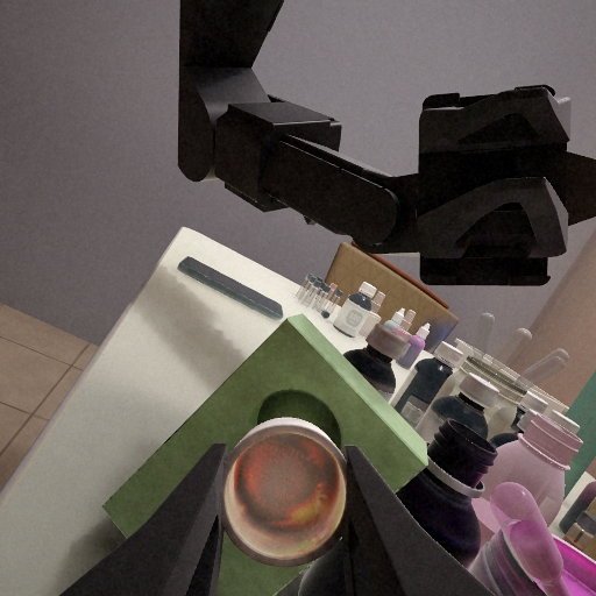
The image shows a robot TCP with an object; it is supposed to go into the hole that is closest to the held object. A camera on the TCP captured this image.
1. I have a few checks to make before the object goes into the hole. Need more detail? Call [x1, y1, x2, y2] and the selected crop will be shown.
[200, 350, 440, 590]
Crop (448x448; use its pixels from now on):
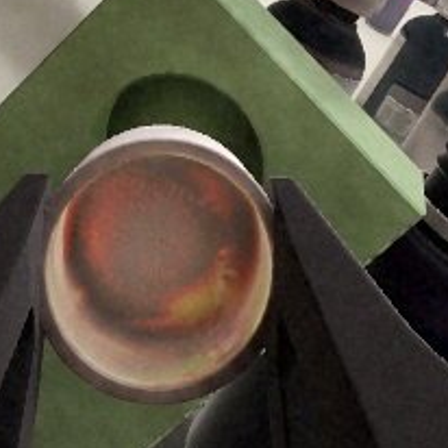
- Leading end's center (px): [160, 230]
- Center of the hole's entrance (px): [173, 162]
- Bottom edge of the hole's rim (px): [173, 252]
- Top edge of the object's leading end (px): [160, 123]
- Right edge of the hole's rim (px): [263, 170]
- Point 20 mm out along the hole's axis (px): [139, 206]
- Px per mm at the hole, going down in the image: 5.8
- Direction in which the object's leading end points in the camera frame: [-0.02, 0.10, 0.99]
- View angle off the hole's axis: 23.7°
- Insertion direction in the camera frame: [0.25, -0.03, 0.97]
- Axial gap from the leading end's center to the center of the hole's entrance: 33.0 mm
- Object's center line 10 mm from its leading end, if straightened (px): [137, 264]
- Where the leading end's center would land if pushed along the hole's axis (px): [212, 152]

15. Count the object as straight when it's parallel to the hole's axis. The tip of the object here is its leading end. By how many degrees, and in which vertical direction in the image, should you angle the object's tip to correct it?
7.5° up

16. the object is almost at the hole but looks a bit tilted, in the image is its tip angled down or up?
its tip is angled down.

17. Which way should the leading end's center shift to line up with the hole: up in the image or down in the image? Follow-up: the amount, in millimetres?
2.3 mm down

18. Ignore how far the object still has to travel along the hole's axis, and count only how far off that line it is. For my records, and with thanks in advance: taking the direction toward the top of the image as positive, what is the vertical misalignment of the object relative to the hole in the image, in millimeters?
+2.3 mm

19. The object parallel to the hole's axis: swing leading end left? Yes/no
No

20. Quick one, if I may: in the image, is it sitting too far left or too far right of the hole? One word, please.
right

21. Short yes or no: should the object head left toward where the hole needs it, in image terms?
Yes
